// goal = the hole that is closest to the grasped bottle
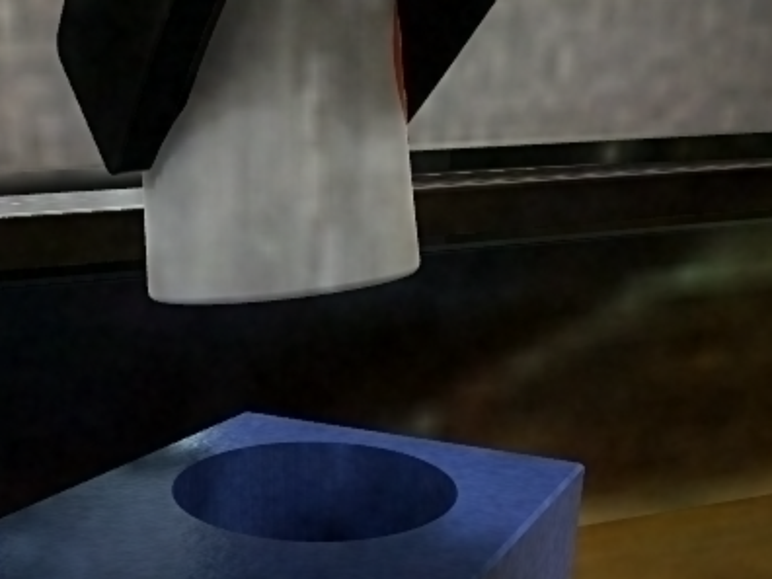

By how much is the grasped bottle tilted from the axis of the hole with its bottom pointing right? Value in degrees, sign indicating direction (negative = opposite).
+4

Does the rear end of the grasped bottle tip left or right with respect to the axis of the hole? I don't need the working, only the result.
Left

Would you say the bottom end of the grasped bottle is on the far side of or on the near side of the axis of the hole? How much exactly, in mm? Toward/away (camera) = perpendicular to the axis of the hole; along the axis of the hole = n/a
0.9 mm to the far side

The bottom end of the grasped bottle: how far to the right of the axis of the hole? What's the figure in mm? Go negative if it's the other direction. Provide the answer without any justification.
-4.0

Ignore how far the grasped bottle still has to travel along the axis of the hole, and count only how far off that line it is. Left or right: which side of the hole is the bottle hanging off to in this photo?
left

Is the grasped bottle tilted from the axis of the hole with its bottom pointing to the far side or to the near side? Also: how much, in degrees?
1° to the near side
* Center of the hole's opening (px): [310, 484]
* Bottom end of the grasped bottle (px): [281, 282]
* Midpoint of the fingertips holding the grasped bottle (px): [229, 100]
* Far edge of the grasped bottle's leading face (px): [283, 269]
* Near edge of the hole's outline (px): [313, 541]
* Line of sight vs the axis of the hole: 69°
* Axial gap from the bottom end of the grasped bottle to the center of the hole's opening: 27.7 mm
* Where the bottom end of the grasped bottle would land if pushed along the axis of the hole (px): [281, 481]
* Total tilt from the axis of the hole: 4°
